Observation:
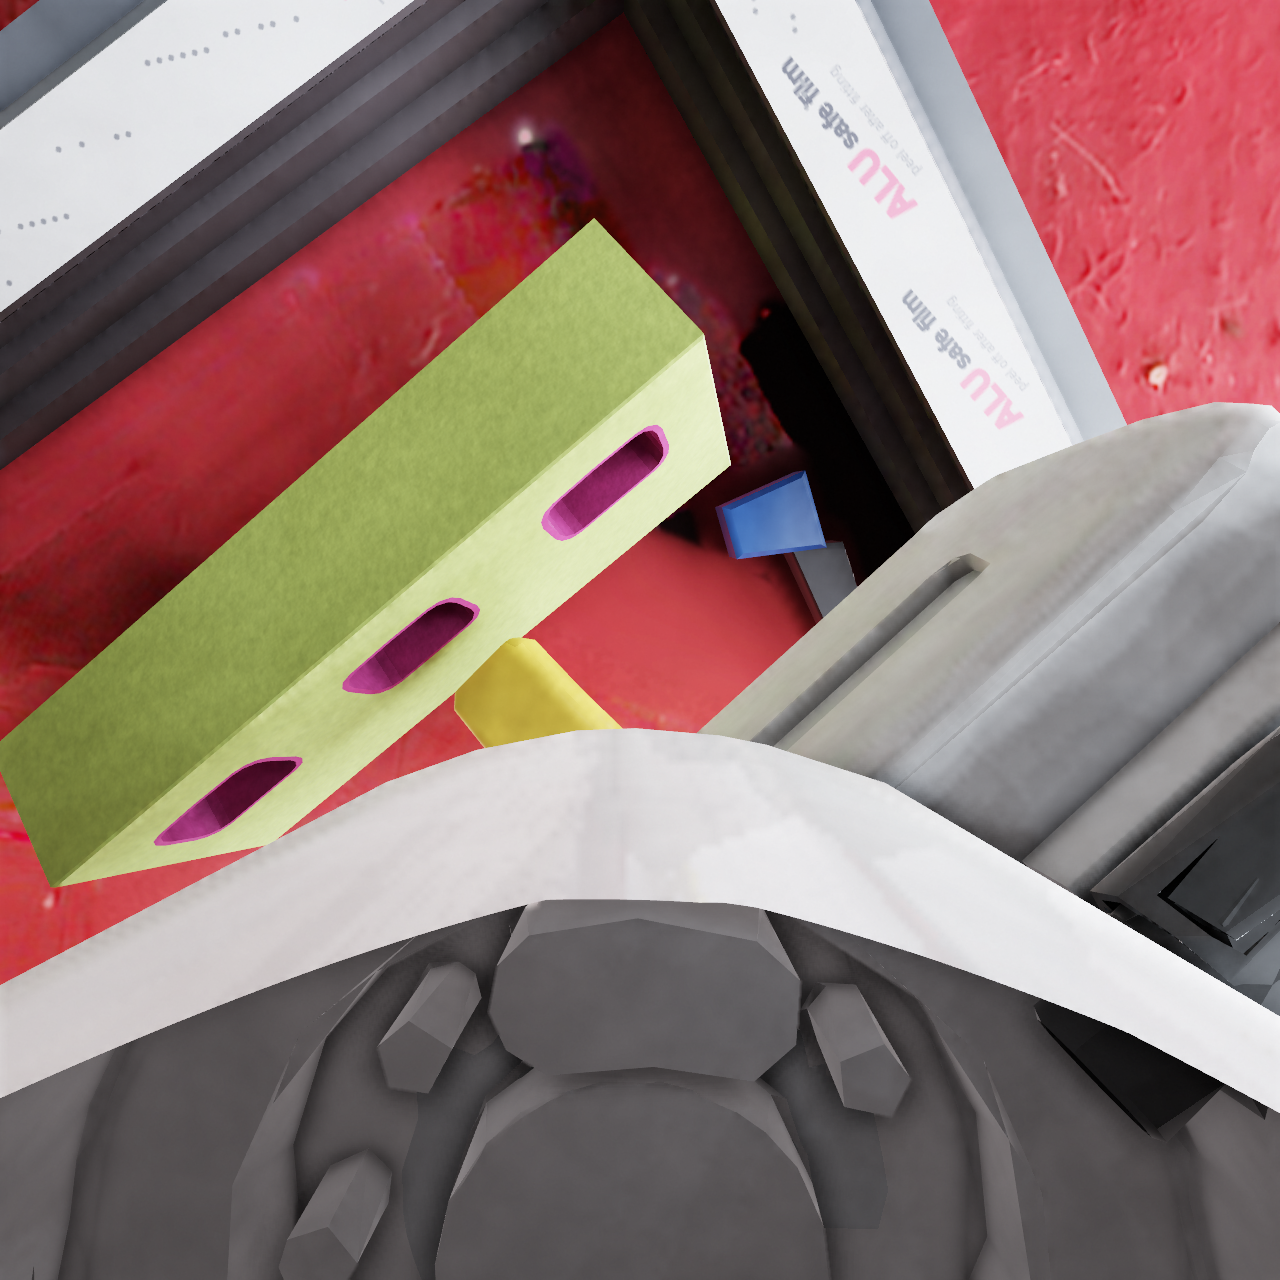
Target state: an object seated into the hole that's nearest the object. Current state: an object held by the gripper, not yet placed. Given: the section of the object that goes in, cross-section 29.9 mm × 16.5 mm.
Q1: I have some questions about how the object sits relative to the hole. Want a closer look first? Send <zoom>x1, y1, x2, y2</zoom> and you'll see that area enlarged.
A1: <zoom>300, 420, 680, 800</zoom>
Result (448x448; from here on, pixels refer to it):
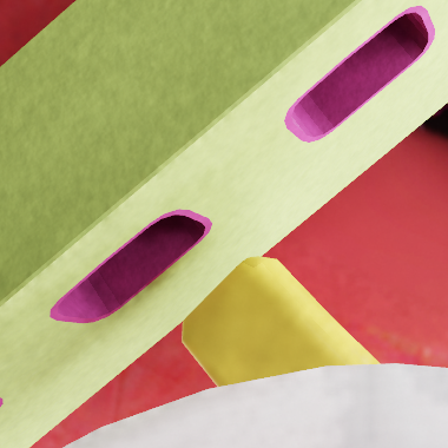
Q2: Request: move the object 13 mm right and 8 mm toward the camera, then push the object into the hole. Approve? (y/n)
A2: No. That move goes the wrong way. Swing the object's tail end 6° left and 7° toward the camera, pivoting on its leading end. Twist it 7° clockwise, as seen from its tail end. Move the object 13 mm left and 8 mm toward the camera. Then slide it straight in.
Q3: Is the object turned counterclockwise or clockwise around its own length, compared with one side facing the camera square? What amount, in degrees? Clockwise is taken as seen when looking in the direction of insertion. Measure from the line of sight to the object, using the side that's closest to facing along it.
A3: counterclockwise, 22°
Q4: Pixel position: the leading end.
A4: [221, 289]
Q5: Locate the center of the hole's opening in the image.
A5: [133, 268]
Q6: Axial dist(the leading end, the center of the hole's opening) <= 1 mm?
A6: no
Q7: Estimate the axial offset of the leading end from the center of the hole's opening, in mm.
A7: 12 mm
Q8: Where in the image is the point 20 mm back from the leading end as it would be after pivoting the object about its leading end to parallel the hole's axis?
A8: [270, 360]
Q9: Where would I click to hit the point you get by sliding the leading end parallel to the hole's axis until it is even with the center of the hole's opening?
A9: [192, 248]
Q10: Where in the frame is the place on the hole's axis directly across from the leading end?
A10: [162, 312]
